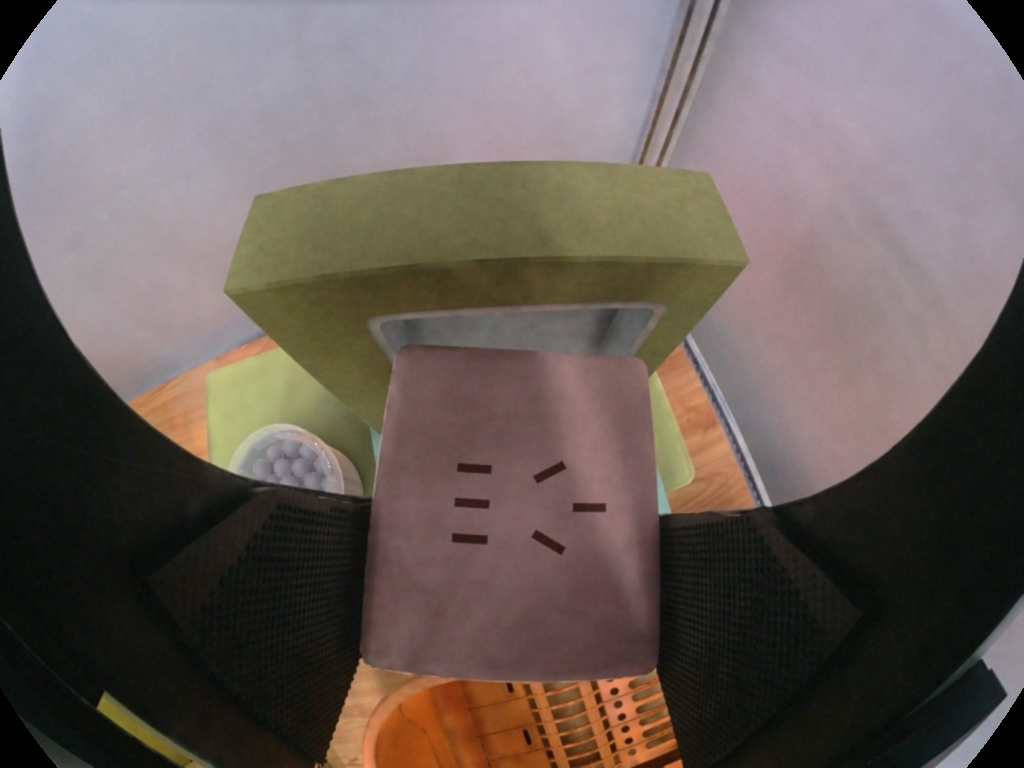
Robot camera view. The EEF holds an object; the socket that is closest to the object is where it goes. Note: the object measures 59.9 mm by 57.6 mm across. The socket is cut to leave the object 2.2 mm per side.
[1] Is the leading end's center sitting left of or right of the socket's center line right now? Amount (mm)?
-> 0 mm
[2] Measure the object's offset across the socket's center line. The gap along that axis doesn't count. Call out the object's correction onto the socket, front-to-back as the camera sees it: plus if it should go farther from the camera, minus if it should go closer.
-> -4 mm
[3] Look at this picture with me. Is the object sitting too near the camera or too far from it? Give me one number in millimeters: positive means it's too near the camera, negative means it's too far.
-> -4 mm
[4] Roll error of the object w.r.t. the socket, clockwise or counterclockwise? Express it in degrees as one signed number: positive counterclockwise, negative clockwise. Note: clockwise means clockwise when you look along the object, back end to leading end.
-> -1
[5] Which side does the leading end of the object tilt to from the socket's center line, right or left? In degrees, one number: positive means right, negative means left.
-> 6
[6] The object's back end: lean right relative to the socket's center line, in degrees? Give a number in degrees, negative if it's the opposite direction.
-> -6
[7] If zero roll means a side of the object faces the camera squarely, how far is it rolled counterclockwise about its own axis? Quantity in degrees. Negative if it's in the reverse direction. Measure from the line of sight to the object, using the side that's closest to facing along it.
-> -2
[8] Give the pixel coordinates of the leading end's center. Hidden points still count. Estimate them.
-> (517, 395)
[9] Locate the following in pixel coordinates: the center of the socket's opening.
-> (515, 365)
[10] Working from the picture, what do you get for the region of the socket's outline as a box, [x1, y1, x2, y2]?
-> [375, 307, 658, 404]
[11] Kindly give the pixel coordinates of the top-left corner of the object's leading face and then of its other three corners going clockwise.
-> (397, 339), (647, 354), (594, 430), (430, 422)
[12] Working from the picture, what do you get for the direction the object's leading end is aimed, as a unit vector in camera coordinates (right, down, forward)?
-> [0.04, -0.90, 0.43]
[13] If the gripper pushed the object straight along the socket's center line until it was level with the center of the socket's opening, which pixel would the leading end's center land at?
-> (515, 370)
